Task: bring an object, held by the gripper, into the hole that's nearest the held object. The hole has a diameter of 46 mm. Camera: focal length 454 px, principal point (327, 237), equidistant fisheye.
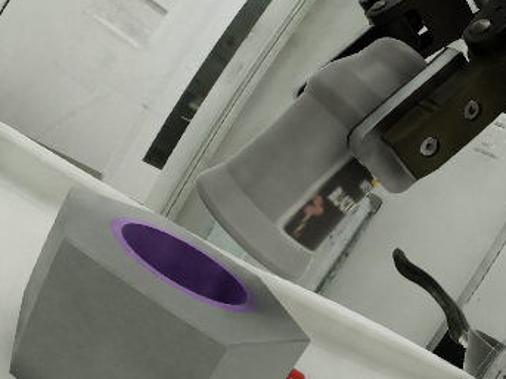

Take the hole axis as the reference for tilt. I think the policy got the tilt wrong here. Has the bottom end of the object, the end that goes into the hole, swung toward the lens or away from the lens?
away
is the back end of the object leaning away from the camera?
no
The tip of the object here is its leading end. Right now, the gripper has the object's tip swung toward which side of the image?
Left
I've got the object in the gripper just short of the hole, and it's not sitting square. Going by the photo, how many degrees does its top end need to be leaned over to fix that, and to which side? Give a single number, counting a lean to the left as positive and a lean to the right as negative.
12.7°
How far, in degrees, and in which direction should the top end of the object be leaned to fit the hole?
12.7° to the left
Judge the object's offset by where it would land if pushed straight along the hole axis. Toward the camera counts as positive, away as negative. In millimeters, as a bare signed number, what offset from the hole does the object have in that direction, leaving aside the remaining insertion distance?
3.5
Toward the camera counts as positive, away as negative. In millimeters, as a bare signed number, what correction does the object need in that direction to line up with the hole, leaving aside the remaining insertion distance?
-3.5
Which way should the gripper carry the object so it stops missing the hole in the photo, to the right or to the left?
It should carry it to the left.
